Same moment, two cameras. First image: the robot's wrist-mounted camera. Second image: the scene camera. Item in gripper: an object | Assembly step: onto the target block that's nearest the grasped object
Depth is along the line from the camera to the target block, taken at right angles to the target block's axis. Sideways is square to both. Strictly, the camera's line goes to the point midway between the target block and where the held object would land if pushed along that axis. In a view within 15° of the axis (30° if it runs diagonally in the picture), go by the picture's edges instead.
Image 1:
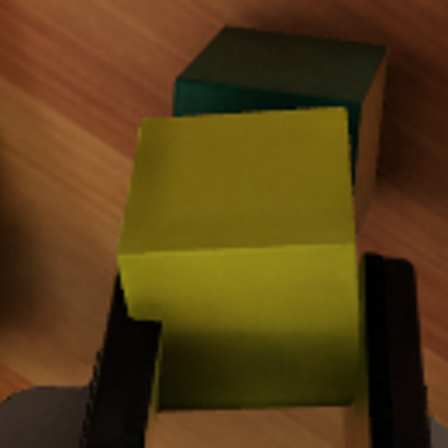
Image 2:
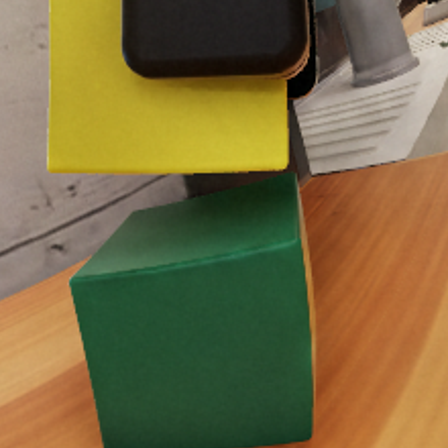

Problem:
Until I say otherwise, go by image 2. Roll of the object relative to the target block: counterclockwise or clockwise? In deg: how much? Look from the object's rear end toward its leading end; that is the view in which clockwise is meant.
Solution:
counterclockwise, 6°
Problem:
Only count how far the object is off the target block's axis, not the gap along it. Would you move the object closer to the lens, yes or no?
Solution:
Yes
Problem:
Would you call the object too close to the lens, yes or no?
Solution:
No
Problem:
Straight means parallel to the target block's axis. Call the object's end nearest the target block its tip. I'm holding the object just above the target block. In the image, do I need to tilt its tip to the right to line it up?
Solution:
Yes
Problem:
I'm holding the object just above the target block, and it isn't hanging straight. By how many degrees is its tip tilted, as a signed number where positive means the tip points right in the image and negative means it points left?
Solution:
-15°
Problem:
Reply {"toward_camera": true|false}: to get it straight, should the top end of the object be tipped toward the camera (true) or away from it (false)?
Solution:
{"toward_camera": true}
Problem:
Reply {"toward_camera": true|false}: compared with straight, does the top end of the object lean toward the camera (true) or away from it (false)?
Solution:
{"toward_camera": false}
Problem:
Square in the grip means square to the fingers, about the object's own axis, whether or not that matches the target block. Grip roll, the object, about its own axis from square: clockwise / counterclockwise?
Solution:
counterclockwise
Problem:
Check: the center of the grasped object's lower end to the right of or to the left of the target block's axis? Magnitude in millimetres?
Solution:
left, 1 mm
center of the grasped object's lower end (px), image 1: [251, 191]
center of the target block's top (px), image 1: [260, 178]
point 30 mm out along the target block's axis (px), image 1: [205, 271]
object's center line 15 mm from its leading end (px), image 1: [248, 259]
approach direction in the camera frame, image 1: [0.27, -0.37, 0.89]
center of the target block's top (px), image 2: [197, 222]
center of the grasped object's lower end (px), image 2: [176, 170]
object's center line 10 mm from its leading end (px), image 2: [176, 99]
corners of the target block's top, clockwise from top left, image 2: [130, 210], [296, 168], [301, 238], [64, 280]
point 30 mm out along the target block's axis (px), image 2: [141, 15]
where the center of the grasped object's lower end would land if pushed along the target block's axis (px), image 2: [188, 223]
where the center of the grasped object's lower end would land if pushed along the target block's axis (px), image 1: [264, 170]
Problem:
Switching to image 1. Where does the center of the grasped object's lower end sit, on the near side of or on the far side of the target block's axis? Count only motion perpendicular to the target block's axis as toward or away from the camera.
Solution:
near side
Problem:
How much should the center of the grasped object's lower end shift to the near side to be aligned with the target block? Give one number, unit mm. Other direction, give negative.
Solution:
-2
